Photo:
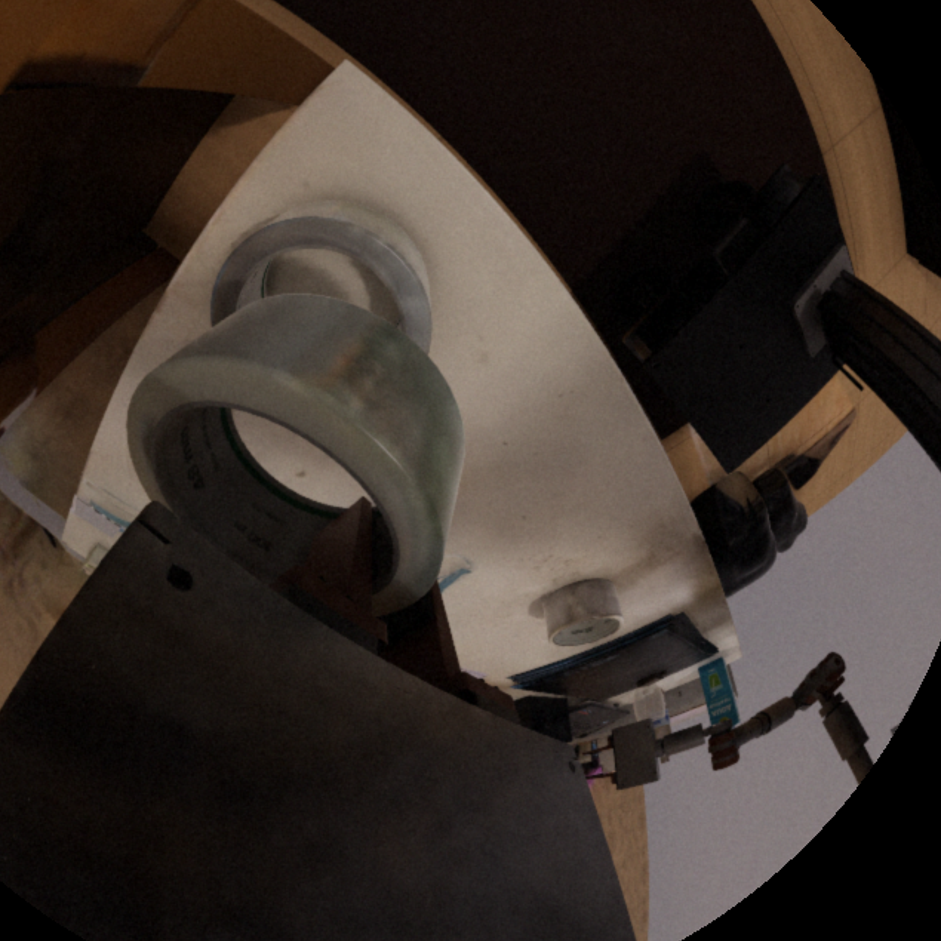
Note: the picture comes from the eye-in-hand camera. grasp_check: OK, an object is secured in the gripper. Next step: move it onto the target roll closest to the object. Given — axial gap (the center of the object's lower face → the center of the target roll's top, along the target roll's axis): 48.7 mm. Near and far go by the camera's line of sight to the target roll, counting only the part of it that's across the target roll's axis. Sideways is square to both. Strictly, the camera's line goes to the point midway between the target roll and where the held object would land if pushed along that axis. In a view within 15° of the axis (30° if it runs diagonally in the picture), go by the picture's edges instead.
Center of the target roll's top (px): (315, 332)
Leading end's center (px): (320, 431)
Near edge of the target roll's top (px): (354, 224)
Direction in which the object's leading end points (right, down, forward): [0.27, -0.56, 0.78]
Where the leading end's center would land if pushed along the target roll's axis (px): (340, 364)
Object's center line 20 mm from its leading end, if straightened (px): (310, 470)

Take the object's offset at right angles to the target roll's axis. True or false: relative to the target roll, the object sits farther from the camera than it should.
True

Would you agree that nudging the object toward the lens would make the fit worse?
No

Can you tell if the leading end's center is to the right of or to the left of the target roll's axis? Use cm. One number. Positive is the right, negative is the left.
1.59

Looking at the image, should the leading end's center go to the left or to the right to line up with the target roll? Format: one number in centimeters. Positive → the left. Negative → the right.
1.59

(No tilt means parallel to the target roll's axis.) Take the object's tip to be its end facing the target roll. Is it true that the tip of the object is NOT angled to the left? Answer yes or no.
yes

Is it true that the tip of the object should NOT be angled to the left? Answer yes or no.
no
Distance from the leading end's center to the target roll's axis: 1.96 cm
